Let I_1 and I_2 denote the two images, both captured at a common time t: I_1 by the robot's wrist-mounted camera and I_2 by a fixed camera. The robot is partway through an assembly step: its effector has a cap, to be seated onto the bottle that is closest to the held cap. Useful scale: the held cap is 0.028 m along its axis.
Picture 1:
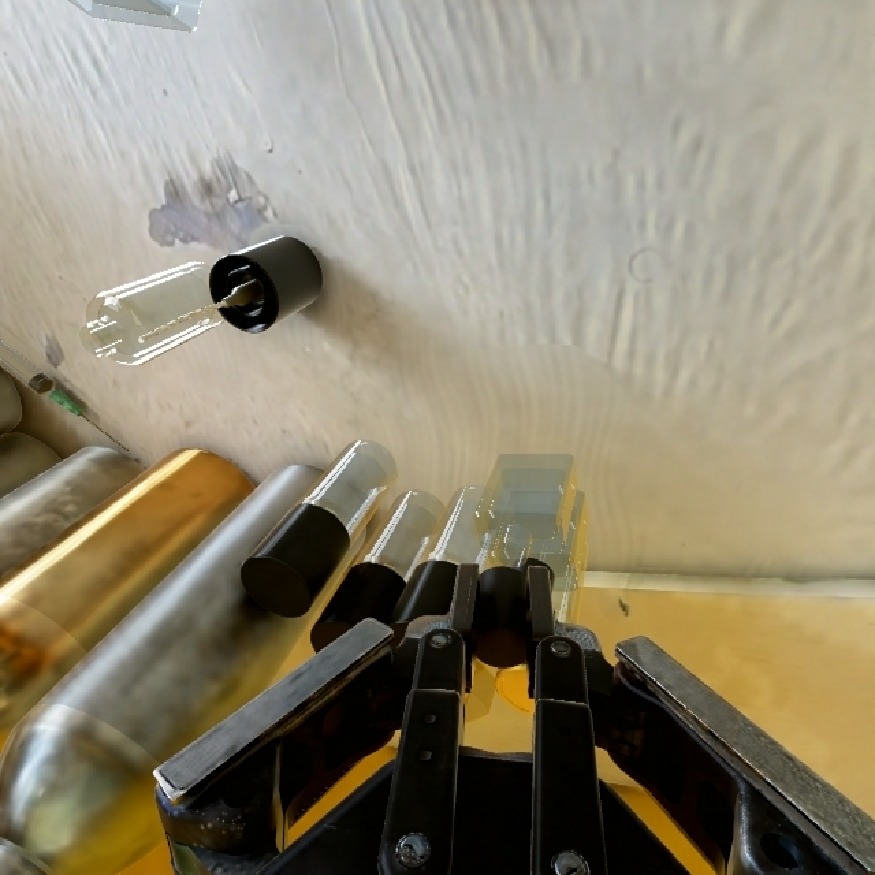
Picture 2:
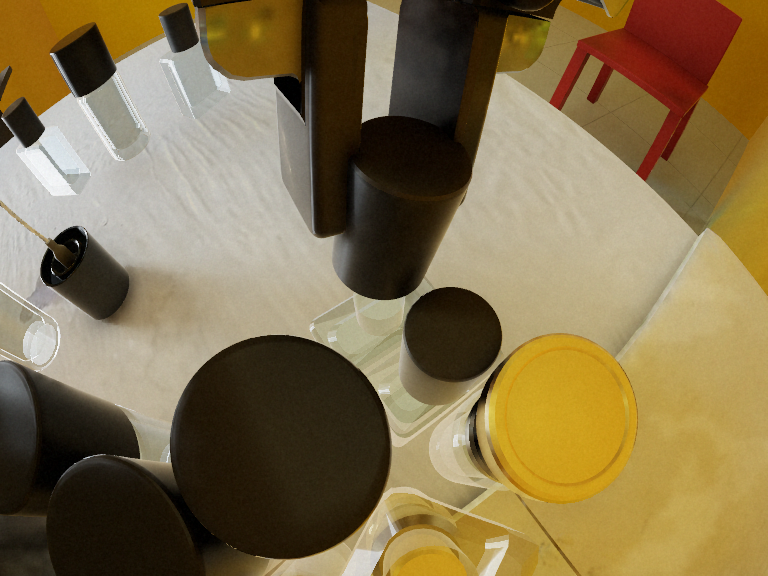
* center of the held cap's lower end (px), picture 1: x=502, y=586
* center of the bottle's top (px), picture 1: x=511, y=554
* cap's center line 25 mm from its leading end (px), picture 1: x=501, y=643
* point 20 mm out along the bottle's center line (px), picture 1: x=499, y=591
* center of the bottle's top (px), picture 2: x=379, y=295
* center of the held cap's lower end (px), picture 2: x=379, y=258
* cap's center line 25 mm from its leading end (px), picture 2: x=408, y=162
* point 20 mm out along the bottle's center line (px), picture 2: x=377, y=250
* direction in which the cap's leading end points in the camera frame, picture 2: [-0.18, 0.51, 0.84]
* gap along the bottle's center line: 17.1 mm
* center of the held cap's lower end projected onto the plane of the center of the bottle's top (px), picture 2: x=380, y=295
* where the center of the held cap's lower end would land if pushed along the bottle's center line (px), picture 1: x=512, y=555

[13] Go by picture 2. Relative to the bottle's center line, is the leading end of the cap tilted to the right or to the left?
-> left

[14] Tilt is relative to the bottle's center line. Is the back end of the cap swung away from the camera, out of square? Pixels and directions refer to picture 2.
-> Yes

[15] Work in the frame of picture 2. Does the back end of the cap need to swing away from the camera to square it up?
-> No

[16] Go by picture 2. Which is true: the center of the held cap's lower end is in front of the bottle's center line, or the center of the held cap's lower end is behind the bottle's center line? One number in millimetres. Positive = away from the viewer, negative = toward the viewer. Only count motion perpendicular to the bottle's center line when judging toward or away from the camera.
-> 0.1
